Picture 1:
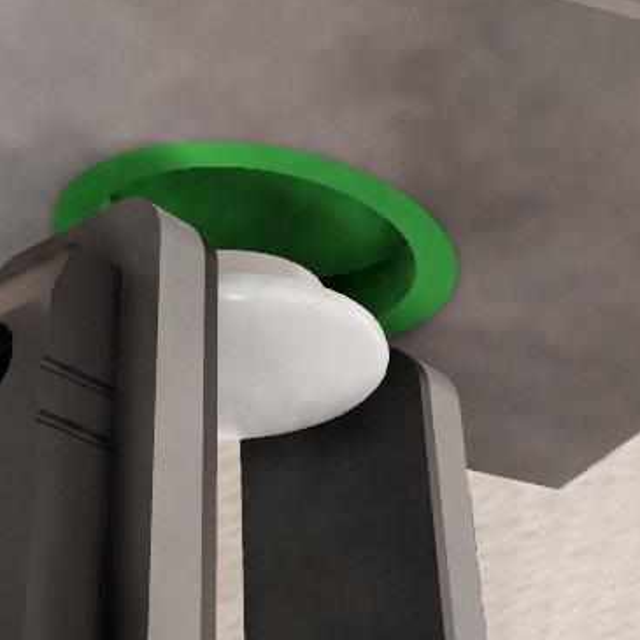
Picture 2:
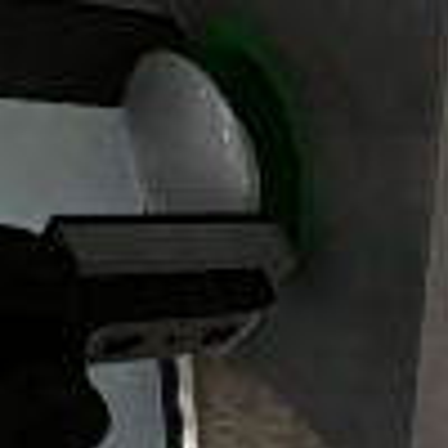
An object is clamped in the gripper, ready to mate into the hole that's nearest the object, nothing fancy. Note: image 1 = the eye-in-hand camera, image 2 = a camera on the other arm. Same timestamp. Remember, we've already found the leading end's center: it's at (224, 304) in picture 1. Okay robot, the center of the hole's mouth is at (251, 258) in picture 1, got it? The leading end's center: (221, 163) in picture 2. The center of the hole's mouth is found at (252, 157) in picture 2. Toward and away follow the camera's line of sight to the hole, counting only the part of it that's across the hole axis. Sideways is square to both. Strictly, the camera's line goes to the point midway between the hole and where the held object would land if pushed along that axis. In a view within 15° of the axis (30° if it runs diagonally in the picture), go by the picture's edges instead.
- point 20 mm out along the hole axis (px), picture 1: (221, 458)
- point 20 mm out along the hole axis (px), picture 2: (127, 151)
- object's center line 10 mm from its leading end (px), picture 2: (164, 160)
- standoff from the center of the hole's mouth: 4.4 mm
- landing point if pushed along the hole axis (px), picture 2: (247, 165)
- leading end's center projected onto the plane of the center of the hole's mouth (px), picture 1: (230, 263)

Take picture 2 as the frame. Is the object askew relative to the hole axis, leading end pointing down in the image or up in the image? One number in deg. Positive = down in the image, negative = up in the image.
0

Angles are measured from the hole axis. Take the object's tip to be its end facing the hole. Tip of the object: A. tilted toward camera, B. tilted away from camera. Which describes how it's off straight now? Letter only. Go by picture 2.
B

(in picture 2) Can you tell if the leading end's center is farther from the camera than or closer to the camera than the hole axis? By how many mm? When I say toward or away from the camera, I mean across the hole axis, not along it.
farther, 2.3 mm

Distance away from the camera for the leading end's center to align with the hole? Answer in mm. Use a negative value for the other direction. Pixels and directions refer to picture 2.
-2.3

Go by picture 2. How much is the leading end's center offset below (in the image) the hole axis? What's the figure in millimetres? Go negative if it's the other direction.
1.1

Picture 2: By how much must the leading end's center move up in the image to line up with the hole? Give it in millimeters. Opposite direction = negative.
1.1
